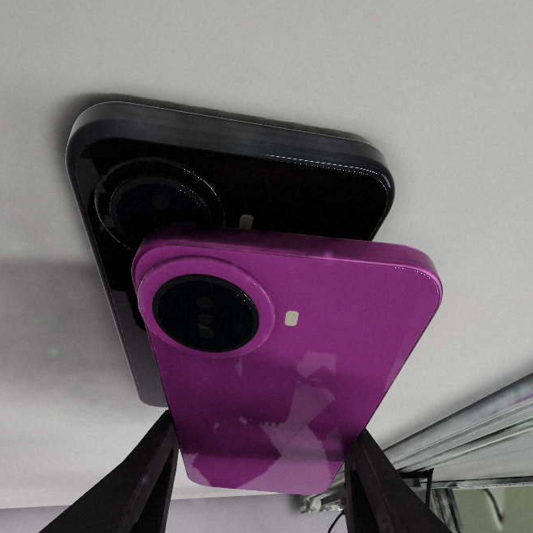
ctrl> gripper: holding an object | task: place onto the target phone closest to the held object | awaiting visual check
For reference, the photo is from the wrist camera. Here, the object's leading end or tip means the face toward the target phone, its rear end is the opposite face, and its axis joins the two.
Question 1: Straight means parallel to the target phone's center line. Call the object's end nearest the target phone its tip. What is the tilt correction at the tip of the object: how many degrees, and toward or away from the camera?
11° toward the camera
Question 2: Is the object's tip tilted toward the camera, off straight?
No.
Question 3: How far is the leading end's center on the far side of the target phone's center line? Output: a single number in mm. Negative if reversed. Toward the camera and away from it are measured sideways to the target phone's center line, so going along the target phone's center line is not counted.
12.9
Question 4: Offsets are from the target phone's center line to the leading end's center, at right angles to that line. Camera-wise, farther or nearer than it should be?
Farther
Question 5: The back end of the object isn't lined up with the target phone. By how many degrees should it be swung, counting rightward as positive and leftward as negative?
+8°
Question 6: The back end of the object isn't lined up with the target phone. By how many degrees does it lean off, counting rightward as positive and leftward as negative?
-8°
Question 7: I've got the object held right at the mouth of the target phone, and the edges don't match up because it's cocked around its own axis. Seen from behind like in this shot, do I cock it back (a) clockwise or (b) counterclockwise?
a
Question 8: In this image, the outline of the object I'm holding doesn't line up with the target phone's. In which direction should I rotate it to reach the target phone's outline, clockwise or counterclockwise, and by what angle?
Clockwise, 7°.
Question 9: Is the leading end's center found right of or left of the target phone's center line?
Right
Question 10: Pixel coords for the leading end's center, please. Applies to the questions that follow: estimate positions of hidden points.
[268, 406]
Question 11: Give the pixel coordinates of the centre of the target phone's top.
[220, 340]
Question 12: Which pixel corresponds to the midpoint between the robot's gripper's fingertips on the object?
[264, 428]
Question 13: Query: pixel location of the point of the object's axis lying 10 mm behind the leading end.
[266, 430]
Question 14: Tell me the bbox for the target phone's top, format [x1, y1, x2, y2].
[44, 115, 418, 408]
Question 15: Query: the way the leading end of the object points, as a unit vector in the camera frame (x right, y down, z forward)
[0.06, -0.77, 0.63]
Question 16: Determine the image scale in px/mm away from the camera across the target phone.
1.4
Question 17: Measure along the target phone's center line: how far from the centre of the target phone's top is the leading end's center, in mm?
22.1 mm
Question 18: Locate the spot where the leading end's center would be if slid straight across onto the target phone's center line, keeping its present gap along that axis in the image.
[221, 396]
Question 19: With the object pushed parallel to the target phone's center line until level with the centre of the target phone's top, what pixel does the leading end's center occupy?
[264, 354]
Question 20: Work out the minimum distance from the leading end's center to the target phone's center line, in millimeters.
21.0 mm
